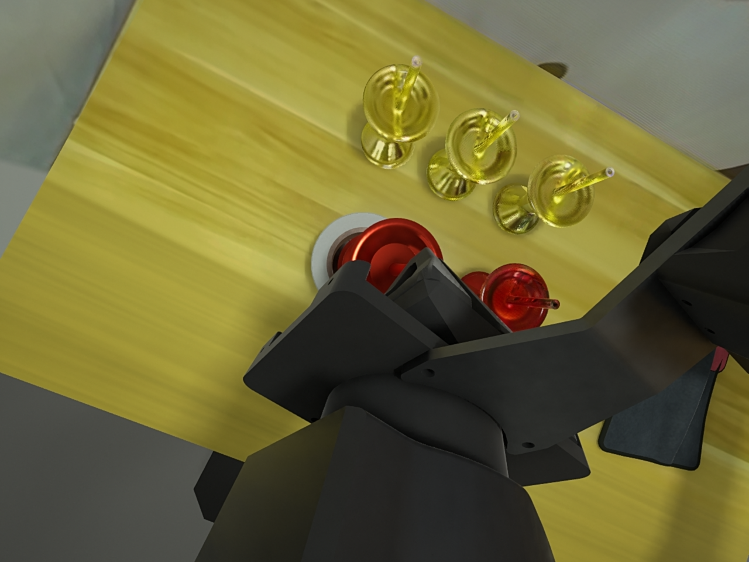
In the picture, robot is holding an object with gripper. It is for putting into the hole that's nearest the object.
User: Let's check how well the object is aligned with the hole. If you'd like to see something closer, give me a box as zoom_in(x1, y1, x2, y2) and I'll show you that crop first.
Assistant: zoom_in(310, 200, 460, 350)
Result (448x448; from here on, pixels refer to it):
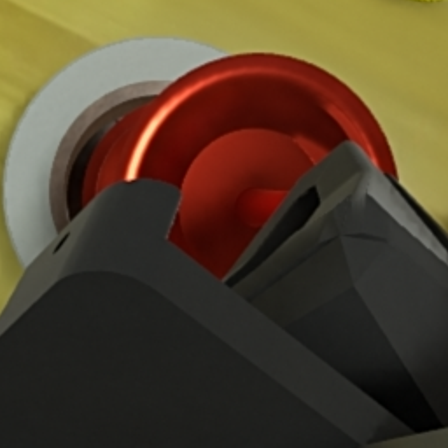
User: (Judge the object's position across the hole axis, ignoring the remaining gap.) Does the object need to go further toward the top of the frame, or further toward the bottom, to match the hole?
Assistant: Further toward the top
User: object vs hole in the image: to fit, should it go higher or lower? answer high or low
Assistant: high
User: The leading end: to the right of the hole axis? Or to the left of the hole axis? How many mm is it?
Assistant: 5.2 mm right
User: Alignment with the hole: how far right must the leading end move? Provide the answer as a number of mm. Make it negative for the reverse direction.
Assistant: -5.2
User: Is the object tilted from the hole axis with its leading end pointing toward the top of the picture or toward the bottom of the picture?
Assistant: Up
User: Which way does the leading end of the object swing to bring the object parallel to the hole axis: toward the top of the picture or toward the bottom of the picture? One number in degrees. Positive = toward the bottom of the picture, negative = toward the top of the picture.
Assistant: 4
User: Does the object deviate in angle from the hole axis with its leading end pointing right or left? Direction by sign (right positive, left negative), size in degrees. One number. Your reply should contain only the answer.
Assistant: -9
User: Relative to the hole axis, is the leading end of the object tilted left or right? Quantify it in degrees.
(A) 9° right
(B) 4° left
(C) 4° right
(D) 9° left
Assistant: D
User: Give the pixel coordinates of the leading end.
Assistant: [181, 199]
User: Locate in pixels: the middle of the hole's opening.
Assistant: [162, 192]
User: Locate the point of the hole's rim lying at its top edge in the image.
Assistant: [162, 94]
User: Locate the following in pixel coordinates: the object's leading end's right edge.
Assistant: [275, 199]
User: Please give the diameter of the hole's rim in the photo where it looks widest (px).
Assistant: 196
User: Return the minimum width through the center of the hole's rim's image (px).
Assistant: 192
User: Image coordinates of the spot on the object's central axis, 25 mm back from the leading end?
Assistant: [203, 201]
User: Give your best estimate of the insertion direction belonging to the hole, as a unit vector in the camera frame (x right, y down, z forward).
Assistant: [-0.12, 0.00, 0.99]
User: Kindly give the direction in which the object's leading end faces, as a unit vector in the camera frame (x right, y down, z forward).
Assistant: [-0.27, -0.07, 0.96]
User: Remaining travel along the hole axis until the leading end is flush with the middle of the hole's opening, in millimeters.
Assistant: Can't tell exactly from nearly end-on: probably 0 to 28 mm. A look from the side would settle it.
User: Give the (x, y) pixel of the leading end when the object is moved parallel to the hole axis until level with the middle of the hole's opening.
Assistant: [177, 201]
